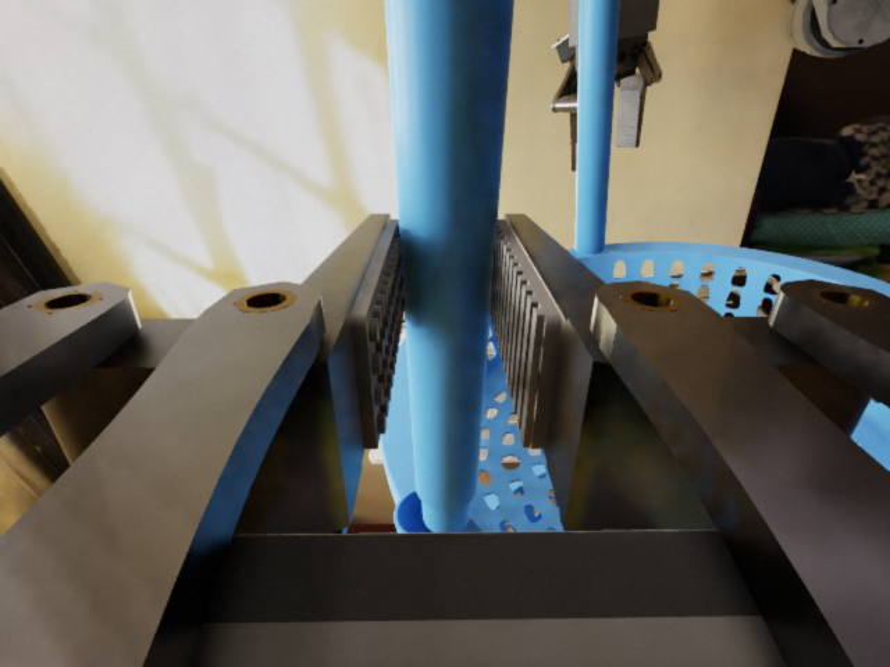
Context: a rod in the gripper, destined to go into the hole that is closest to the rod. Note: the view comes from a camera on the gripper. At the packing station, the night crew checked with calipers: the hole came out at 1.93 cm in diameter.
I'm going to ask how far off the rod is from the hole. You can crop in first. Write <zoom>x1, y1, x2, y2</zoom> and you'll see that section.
<zoom>350, 430, 530, 610</zoom>
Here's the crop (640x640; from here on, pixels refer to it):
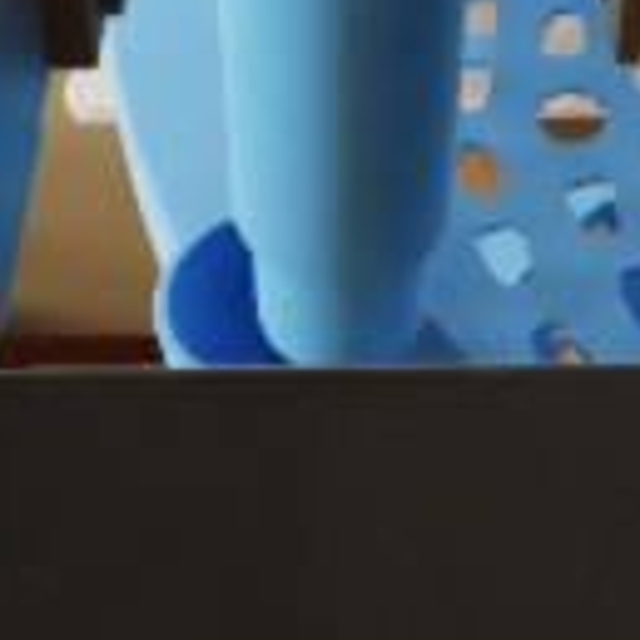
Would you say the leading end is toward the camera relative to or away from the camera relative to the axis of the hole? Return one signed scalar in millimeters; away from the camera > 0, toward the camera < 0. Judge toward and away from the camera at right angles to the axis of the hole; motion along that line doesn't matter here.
-7
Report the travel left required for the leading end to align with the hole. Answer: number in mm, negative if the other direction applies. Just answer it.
8
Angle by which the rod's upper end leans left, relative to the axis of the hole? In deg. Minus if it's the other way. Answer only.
-7.5
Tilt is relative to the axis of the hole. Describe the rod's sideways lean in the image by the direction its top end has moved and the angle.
Right, 7.5°
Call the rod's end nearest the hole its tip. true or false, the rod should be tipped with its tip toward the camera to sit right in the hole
true
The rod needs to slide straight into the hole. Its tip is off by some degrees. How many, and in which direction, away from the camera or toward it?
4.0 degrees, away from the camera.
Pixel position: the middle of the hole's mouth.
(258, 289)
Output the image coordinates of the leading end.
(341, 301)
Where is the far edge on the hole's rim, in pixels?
(241, 217)
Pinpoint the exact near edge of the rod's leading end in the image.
(362, 378)
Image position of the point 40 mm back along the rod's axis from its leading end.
(343, 44)
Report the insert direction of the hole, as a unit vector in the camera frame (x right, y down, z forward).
[0.14, 0.82, 0.55]
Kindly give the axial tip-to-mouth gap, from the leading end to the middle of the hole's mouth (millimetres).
3 mm
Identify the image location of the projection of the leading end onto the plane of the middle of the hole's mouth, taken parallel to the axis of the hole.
(345, 320)
